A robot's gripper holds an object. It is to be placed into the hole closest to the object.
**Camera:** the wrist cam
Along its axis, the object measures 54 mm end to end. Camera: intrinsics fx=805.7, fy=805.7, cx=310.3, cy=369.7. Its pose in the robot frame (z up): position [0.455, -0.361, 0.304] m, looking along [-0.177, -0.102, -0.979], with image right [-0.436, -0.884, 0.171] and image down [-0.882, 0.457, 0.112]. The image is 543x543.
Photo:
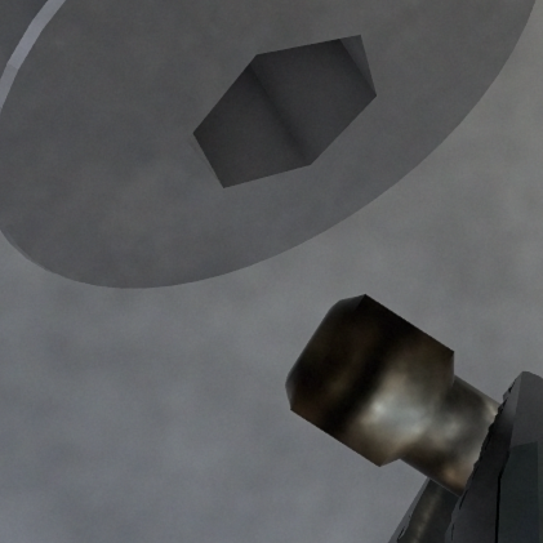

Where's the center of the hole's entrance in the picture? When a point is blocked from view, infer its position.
(287, 117)
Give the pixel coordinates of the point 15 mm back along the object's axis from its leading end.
(415, 409)
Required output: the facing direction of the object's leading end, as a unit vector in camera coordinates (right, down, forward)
[-0.84, -0.54, -0.03]
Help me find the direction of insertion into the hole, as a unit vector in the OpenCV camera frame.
[-0.47, -0.84, 0.27]
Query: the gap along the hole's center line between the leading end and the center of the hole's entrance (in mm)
16
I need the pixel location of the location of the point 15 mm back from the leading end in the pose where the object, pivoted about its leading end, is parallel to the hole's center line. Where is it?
(371, 451)
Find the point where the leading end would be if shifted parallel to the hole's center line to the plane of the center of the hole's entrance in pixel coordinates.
(247, 229)
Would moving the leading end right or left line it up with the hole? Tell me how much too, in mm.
10 mm right
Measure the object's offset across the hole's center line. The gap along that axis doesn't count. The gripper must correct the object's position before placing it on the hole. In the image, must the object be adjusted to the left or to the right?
To the right
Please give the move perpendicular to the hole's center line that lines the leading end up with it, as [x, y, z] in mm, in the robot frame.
[8.2, -6.9, 16.9]
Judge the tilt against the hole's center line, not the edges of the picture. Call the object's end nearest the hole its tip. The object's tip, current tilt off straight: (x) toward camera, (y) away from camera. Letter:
x
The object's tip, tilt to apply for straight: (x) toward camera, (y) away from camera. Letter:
y
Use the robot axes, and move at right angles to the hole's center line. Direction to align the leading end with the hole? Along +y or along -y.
-y
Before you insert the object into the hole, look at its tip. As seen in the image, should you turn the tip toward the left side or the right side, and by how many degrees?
The right side, 26.9 degrees
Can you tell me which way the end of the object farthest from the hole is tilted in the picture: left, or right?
Right
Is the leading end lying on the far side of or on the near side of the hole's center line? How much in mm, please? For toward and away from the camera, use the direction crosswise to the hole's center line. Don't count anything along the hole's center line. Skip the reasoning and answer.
17 mm to the far side
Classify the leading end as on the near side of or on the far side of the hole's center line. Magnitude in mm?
17 mm to the far side
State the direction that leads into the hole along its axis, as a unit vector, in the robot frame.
[0.90, 0.00, -0.44]
